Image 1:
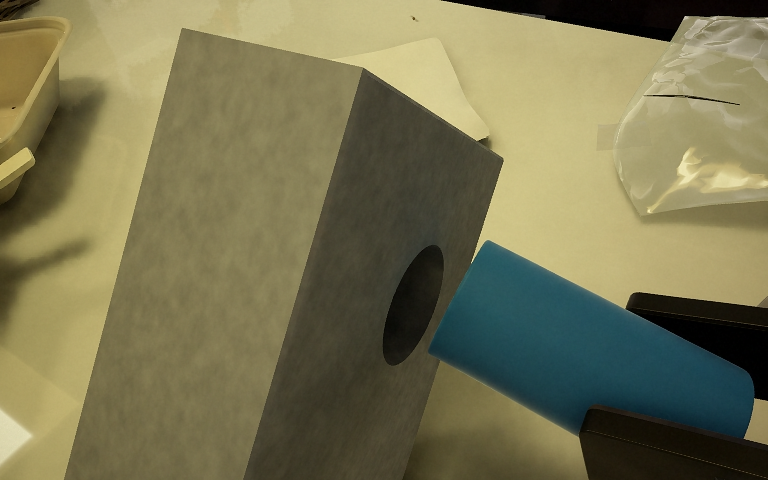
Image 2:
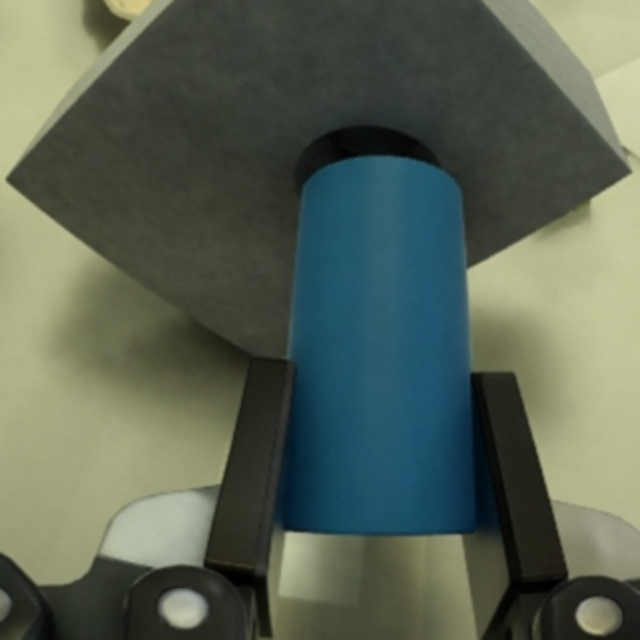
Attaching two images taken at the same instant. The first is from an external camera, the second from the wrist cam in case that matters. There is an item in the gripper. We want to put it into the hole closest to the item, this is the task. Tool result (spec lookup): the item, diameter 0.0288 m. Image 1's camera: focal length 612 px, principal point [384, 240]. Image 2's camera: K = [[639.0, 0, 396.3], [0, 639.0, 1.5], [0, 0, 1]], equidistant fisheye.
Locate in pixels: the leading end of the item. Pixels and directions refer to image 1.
[457, 295]

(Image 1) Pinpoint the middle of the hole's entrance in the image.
[415, 305]

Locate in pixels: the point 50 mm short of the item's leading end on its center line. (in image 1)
[670, 409]

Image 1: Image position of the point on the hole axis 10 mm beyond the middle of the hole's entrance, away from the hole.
[453, 320]

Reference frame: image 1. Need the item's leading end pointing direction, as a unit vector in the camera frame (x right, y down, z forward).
[-0.87, -0.46, 0.19]

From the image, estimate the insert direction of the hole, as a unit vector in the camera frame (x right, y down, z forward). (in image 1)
[-0.86, -0.30, 0.41]

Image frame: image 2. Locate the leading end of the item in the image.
[381, 198]

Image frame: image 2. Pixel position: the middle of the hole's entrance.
[368, 185]

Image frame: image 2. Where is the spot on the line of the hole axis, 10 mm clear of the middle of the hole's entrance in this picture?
[366, 220]

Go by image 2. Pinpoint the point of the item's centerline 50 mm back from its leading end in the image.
[378, 478]

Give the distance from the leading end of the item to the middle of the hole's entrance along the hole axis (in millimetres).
9.6 mm

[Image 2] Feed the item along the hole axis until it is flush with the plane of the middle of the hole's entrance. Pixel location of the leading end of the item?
[383, 163]

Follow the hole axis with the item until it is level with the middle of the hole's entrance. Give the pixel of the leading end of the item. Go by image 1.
[419, 281]

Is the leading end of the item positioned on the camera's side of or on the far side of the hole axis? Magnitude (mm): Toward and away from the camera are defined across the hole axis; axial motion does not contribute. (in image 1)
Camera's side, 3.3 mm

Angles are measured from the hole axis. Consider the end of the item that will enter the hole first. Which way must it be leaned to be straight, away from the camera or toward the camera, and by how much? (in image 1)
Away from the camera, 14.0°

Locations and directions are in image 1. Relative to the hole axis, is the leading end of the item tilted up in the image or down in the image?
Up
